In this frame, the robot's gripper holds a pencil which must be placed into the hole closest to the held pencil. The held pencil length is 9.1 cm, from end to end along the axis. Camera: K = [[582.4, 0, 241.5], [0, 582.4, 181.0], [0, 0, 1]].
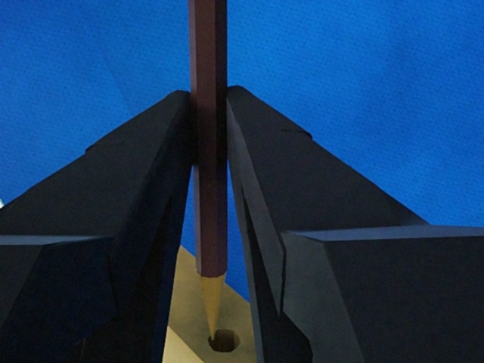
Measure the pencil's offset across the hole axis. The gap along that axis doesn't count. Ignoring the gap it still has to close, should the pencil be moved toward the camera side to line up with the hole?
No

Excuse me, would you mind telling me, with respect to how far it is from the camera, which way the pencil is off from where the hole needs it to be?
Too near the camera

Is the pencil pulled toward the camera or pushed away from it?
pulled

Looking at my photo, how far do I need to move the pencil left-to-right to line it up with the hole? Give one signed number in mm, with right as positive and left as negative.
+2.7 mm

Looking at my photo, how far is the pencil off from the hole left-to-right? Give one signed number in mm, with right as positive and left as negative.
-2.7 mm

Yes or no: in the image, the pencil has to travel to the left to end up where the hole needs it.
No

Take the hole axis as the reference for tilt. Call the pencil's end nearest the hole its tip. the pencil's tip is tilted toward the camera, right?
yes

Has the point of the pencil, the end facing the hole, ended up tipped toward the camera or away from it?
Toward the camera
